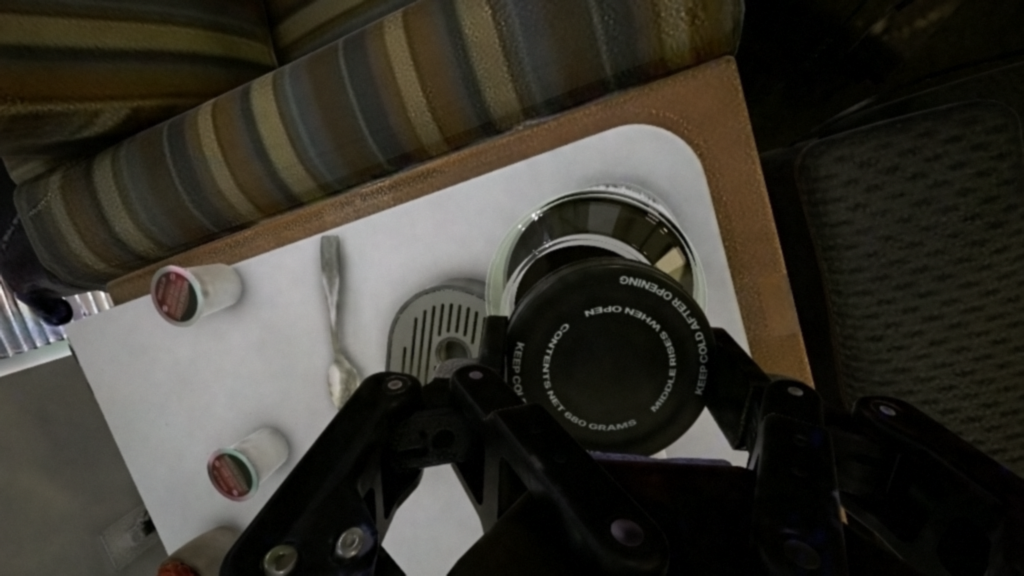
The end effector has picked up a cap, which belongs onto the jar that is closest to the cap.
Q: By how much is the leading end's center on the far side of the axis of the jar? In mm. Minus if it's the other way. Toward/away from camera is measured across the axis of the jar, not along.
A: 5
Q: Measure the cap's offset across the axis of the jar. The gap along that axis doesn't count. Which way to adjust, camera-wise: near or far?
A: Near.
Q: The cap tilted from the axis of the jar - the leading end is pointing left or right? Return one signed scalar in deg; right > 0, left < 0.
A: -14
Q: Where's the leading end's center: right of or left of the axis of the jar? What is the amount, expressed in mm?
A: Right, 10 mm
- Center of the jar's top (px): (581, 324)
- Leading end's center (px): (603, 359)
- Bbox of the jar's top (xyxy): [500, 239, 670, 403]
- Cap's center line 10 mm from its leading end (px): (609, 371)
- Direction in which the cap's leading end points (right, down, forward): [0.00, -0.23, 0.97]
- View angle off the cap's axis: 23°
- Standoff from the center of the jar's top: 14 mm
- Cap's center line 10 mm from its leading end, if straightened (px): (601, 370)
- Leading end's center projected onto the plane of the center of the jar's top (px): (606, 345)
